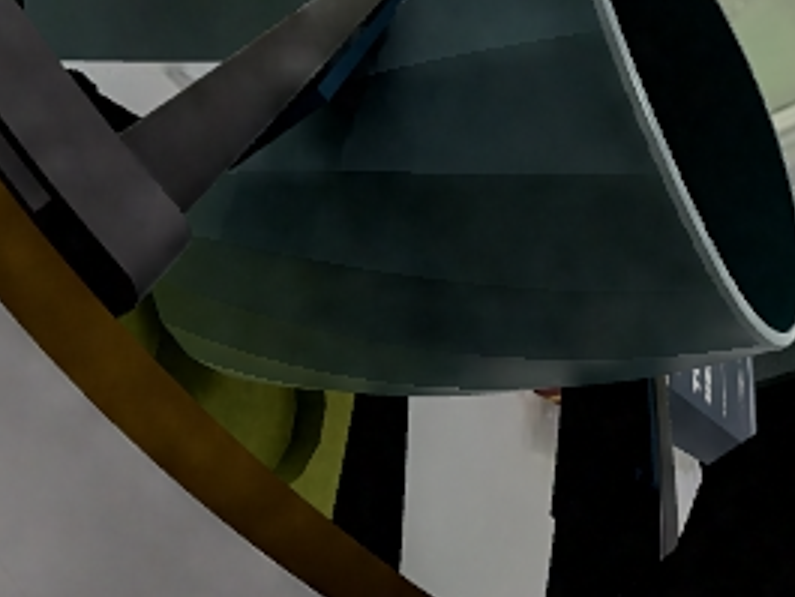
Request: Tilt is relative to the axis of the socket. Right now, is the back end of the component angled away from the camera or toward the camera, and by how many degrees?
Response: Toward the camera, 6 degrees
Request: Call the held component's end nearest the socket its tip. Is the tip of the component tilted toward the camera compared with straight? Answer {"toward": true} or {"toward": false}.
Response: {"toward": false}
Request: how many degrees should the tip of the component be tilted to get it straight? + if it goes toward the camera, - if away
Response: +6°
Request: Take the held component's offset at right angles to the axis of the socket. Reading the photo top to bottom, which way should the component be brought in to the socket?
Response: Toward the bottom
